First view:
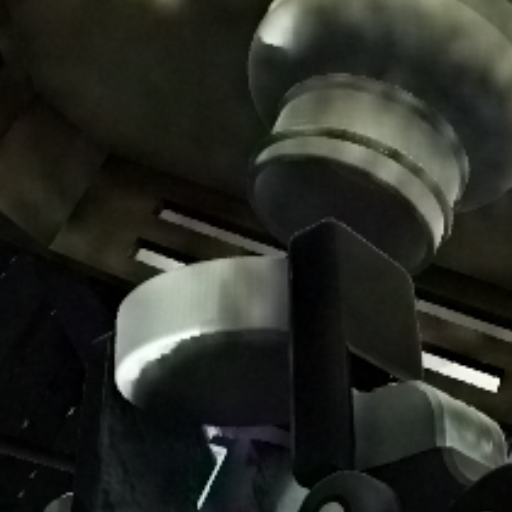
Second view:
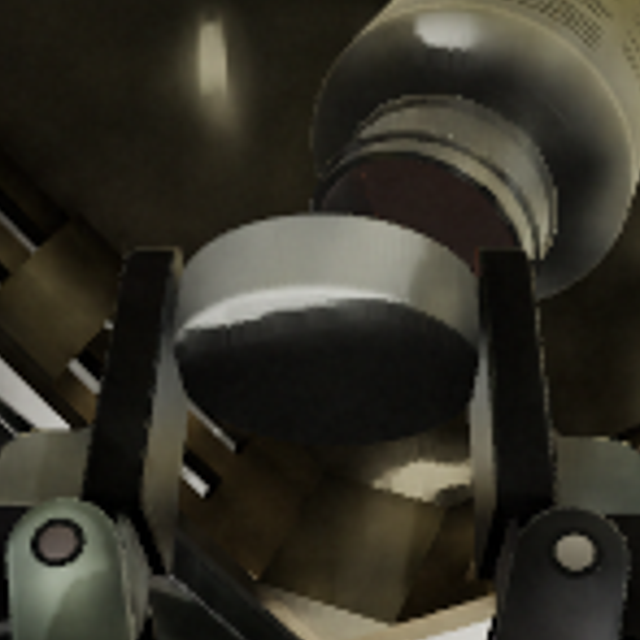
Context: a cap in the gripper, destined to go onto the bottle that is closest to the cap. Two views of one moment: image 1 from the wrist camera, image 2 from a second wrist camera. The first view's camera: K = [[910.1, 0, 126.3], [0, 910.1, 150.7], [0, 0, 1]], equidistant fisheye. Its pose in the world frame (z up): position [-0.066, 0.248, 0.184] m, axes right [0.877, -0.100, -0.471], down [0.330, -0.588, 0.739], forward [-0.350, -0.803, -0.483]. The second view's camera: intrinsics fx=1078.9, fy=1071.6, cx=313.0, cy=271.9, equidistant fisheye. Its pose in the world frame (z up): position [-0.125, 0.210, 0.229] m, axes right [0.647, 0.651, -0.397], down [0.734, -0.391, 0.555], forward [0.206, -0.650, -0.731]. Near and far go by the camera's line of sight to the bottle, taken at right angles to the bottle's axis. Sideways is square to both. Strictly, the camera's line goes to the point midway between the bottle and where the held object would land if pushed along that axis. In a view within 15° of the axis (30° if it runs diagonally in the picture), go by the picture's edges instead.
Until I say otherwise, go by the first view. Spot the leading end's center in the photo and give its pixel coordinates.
(244, 320)

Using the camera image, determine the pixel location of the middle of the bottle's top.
(338, 222)

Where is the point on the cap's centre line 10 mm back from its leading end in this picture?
(246, 378)

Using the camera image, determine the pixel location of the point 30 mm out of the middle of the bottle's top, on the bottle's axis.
(267, 372)

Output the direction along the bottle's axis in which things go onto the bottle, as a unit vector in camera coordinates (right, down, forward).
[0.47, -0.74, 0.48]

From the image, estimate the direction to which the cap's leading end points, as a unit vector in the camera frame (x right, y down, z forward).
[0.03, -0.80, 0.60]

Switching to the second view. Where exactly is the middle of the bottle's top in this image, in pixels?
(414, 251)

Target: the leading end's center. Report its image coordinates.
(330, 307)

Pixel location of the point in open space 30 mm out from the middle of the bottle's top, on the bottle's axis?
(338, 375)

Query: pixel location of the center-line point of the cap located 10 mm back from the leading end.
(326, 372)

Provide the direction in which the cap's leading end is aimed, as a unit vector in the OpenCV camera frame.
[0.06, -0.82, 0.57]

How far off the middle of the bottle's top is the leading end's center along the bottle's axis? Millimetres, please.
23.8 mm

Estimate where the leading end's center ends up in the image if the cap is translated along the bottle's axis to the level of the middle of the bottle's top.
(391, 215)

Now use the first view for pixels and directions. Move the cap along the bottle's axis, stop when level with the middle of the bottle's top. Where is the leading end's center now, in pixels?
(302, 204)

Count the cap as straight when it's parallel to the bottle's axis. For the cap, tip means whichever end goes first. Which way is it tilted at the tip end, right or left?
left

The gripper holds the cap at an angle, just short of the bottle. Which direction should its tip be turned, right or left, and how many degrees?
Right, 26 degrees

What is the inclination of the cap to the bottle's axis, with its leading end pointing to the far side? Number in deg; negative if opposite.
5

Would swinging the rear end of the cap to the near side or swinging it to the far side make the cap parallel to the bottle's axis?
far side

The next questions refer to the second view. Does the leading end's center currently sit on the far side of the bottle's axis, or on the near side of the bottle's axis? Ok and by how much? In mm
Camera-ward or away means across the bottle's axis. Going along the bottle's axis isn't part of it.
near side, 3.7 mm

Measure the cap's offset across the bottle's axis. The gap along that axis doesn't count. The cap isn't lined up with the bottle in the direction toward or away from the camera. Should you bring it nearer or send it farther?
Farther

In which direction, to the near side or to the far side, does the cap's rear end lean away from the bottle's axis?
far side
